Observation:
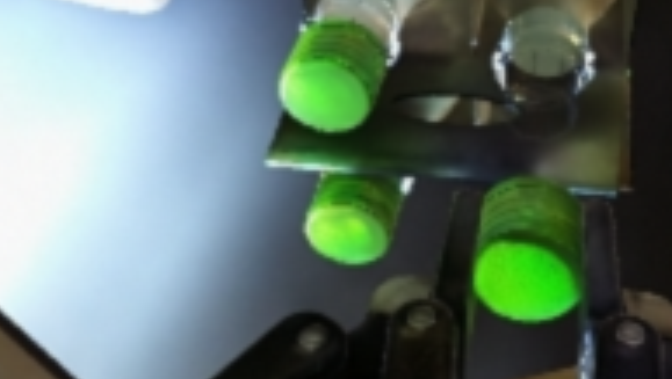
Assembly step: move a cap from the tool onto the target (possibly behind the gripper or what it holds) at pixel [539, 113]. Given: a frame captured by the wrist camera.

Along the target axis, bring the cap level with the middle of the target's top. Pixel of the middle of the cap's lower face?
(539,130)
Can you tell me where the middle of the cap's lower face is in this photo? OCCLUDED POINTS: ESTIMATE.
(531,220)
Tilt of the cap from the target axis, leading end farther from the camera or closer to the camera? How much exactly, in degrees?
Farther, 8 degrees
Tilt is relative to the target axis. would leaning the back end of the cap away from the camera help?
yes
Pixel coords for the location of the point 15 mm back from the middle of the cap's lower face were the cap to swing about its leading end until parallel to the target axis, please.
(527,275)
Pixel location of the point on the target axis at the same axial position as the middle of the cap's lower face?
(532,202)
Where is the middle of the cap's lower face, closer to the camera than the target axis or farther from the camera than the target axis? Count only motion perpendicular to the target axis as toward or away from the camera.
Farther
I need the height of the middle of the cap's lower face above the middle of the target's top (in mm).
30 mm
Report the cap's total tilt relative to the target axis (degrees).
8 degrees
